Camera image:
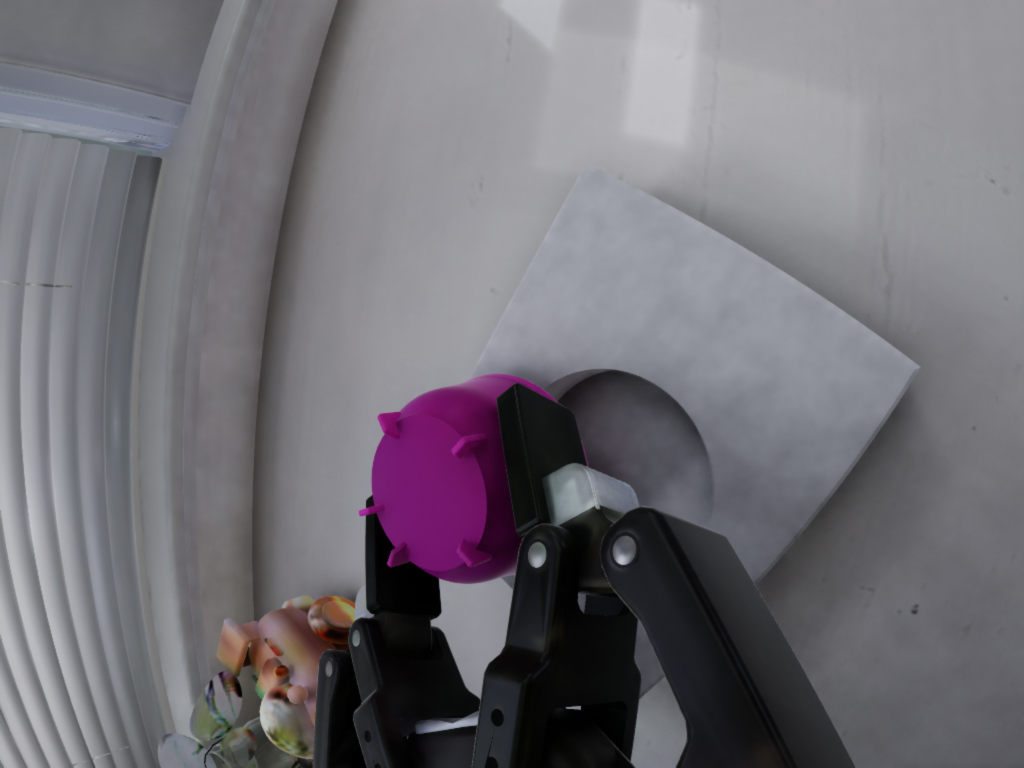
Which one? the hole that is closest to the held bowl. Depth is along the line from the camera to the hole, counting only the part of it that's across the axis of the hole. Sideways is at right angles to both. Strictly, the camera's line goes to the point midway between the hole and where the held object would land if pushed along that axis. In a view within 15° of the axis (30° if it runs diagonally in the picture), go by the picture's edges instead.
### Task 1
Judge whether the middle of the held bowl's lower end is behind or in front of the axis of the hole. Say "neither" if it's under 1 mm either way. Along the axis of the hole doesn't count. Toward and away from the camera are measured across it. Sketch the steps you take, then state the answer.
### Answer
Leading end at (498,476), hole at (599,484)
Gap along the axis ≈ 7.3 mm
Pushed straight in, it lands at (512,472)
Its miss has a component of 78.6 px away from the viewer
Scale that way ≈ 2.95 px/mm
Offset = 78.6 / 2.95 = 26.6 mm
=> Behind

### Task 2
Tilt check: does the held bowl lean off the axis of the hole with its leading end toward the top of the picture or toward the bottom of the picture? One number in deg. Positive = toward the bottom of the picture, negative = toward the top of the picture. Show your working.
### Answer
Leading end at (498,476)
30 mm back along its center line: (427,493)
If it were straight, that would be at (428,494)
The difference has a component of 1.5 px toward the top of the picture
At about 4.01 px/mm, that's 1.5 / 4.01 = 0.4 mm
Its rear end leans asin(0.4 / 30) = 1° that way, so its leading end points toward the bottom of the picture
=> 1

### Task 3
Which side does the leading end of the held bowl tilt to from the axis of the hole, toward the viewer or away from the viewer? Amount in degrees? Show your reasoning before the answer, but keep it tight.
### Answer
If it were straight, the held bowl would be seen about 37° from end-on
It's seen about 37° from end-on
Its rear end leans 37 - 37 = 0°
=> 0 deg
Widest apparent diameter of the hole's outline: 226 px
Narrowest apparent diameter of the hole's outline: 203 px
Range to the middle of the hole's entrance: 14.8 cm
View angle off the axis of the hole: 27 deg
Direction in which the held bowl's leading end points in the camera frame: [0.57, -0.01, 0.82]
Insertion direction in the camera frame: [0.56, -0.02, 0.83]
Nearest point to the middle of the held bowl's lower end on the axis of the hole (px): (588,489)
